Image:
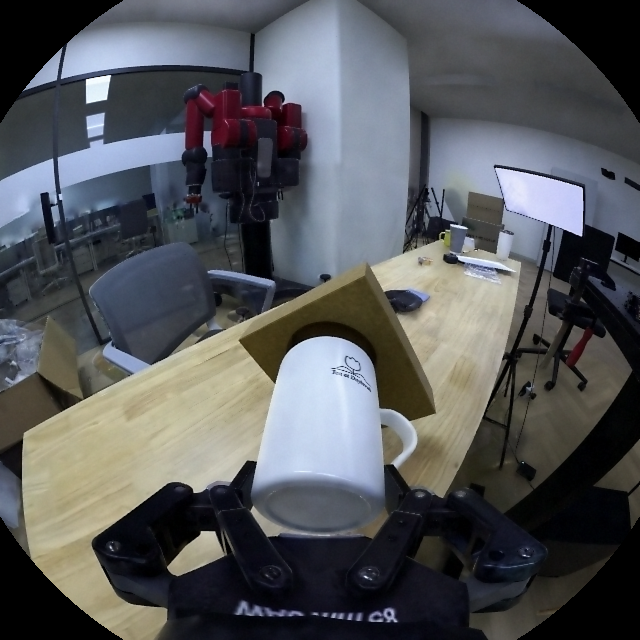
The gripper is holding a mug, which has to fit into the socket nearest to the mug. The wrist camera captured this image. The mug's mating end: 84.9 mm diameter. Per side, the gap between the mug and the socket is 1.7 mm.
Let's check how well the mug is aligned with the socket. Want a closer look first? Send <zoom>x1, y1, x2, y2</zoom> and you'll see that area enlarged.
<zoom>180, 230, 480, 530</zoom>
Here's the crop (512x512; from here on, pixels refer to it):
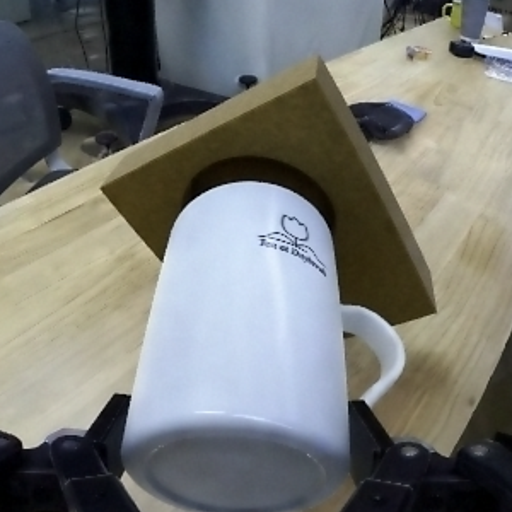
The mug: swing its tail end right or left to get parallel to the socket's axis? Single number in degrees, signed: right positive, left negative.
-6
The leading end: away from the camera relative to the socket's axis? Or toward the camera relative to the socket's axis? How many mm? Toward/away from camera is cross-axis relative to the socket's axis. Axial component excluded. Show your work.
Leading end at (250, 254), socket at (257, 223)
Gap along the axis ≈ 24.8 mm
Pushed straight in, it lands at (258, 224)
Its miss has a component of 0.8 px away from the camera
Scale that way ≈ 1.36 px/mm
Offset = 0.8 / 1.36 = 0.6 mm
Final answer: away, 0.6 mm
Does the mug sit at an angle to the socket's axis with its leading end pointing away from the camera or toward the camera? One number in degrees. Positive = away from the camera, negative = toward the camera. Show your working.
If it were straight, the mug would be seen about 45° from end-on
It's seen about 33° from end-on
Its tail end leans 45 - 33 = 12° toward the camera, so its leading end points away from the camera
Final answer: +12
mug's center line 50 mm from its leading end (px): (246, 318)
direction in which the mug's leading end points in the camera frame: [0.06, -0.34, 0.94]
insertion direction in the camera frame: [0.20, -0.50, 0.84]
